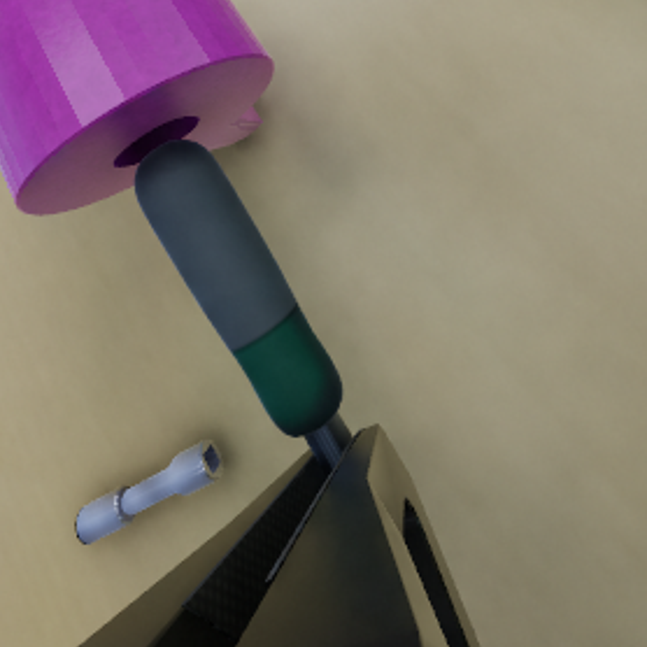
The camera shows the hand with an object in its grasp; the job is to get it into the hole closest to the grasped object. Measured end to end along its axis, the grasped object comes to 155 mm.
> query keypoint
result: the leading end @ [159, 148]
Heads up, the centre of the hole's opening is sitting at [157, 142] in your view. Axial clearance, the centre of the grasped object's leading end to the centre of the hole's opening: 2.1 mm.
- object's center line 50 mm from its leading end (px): [266, 333]
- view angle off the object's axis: 77°
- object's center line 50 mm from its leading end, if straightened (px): [264, 336]
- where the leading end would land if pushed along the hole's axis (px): [155, 141]
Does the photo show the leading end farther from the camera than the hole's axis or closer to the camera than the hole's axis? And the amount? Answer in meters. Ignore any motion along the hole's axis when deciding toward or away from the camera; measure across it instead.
Unclear from this view: probably between 0.0110 m closer and 0.0000 m. A closer look or another angle would help.
